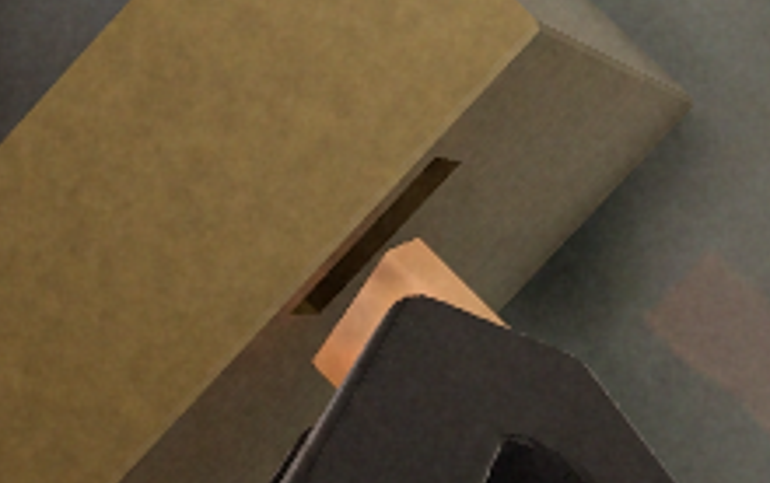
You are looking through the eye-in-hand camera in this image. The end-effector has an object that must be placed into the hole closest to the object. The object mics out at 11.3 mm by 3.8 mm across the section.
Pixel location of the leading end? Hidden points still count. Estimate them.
(364, 300)

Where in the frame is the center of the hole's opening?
(376, 237)

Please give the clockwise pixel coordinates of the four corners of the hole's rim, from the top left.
(435, 156), (461, 162), (319, 313), (288, 314)

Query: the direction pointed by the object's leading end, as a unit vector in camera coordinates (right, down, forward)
[-0.69, -0.67, 0.28]

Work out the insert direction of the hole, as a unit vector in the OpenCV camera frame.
[-0.70, -0.69, 0.20]

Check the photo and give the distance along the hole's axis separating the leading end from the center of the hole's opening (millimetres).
3.0

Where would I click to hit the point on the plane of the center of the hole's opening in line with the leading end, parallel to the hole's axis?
(335, 270)

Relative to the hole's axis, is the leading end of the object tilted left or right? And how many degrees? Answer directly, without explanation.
0 degrees

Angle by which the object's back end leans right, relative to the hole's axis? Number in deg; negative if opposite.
0

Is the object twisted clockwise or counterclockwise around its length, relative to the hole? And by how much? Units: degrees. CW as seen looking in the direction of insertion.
25 degrees counterclockwise

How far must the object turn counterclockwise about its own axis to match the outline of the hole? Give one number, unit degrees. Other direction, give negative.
-25

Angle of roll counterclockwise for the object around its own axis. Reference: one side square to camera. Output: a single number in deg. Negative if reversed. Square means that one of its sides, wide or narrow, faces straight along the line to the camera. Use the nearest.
36

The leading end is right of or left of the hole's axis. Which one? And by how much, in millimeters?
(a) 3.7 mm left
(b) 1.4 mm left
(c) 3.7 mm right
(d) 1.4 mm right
a

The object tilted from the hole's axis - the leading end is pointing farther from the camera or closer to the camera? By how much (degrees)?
5 degrees farther

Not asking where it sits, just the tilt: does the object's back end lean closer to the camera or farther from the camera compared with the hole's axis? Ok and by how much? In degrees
5 degrees closer
